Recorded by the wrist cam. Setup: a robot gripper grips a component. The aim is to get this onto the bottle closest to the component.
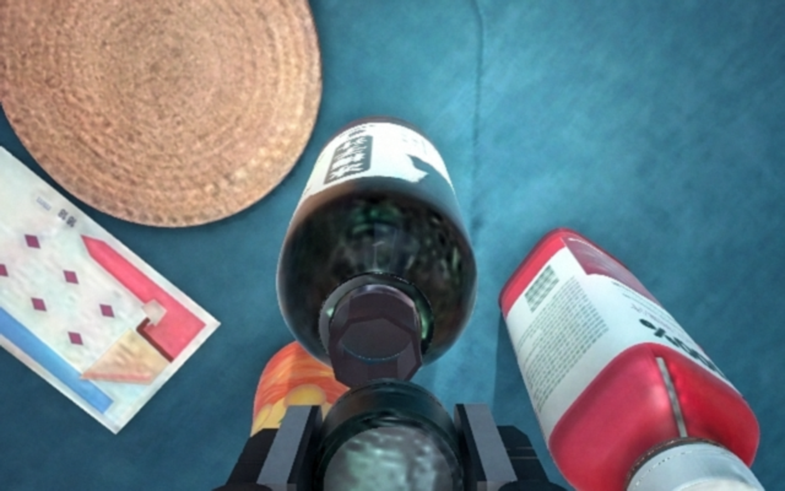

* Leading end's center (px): (387, 443)
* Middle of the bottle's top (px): (375, 356)
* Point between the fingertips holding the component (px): (388, 459)
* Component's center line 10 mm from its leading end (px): (388, 465)
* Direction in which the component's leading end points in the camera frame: [-0.01, -0.16, 0.99]
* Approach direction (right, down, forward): [-0.01, -0.32, 0.95]

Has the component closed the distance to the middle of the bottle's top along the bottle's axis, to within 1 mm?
No
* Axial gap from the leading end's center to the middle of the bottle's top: 31.2 mm
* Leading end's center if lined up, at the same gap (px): (373, 425)

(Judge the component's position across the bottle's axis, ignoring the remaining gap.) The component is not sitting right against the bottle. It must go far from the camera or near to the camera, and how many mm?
Near to the camera, by 4.3 mm.

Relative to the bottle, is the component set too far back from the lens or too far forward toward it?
Too far back from the lens, 4.3 mm.

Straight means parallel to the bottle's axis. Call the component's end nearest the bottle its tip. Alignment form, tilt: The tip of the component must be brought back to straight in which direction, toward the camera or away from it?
The tip must be brought back 9° toward the camera.

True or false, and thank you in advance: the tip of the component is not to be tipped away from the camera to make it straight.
True
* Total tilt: 9°
